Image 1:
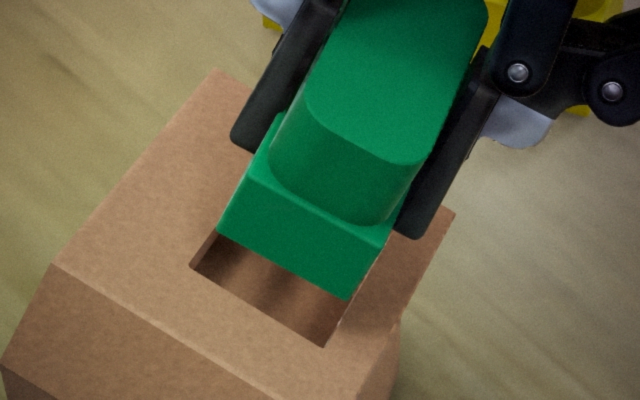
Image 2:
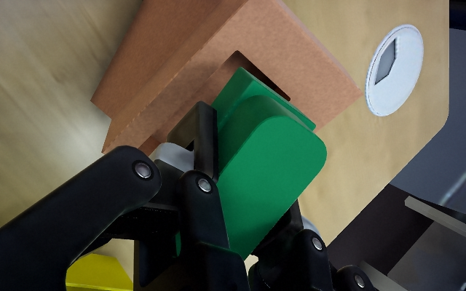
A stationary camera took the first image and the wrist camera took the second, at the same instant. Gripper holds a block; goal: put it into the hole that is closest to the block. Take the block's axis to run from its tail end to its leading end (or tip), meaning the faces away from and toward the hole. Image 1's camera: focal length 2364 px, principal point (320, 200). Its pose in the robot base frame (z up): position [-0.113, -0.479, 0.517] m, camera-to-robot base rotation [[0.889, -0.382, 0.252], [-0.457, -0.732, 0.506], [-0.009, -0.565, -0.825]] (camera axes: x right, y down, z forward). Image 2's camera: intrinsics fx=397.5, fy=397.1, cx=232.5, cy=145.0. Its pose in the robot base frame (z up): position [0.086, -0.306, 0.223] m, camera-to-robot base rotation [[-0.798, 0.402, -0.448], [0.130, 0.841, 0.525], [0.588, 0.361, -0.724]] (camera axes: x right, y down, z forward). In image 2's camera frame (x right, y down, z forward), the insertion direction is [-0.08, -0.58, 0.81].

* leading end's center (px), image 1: (327, 169)
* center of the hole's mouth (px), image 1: (301, 236)
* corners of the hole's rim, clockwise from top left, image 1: (281, 135), (405, 210), (324, 349), (186, 266)
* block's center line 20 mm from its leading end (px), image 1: (363, 111)
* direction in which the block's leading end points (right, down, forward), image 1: [-0.37, 0.60, 0.71]
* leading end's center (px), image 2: (222, 150)
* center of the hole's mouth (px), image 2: (212, 125)
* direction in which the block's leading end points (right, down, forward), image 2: [-0.22, -0.41, 0.88]
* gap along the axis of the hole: 19.4 mm
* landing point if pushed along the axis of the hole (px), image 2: (219, 124)
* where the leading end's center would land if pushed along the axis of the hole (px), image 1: (288, 235)
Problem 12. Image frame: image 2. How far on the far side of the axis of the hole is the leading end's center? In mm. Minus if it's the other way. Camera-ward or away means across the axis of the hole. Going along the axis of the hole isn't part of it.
0.2
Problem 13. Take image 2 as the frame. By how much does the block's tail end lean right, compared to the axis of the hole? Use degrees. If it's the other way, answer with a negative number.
9.0
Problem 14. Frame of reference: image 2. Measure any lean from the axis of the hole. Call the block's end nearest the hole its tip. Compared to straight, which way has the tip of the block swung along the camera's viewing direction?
Away from the camera
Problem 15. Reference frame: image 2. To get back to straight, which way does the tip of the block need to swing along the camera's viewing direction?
Toward the camera
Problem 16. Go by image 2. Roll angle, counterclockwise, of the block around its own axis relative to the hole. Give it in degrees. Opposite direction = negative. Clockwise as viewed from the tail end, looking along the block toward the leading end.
5.1
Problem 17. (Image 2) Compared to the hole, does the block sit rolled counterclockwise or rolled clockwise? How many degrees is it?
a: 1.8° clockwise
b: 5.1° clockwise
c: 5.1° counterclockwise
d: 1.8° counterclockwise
c
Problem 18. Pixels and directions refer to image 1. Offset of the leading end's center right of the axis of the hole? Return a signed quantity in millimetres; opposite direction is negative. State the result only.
-2.6
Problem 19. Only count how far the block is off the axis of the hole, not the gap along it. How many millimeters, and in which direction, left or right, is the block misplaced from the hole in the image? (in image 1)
2.6 mm, left
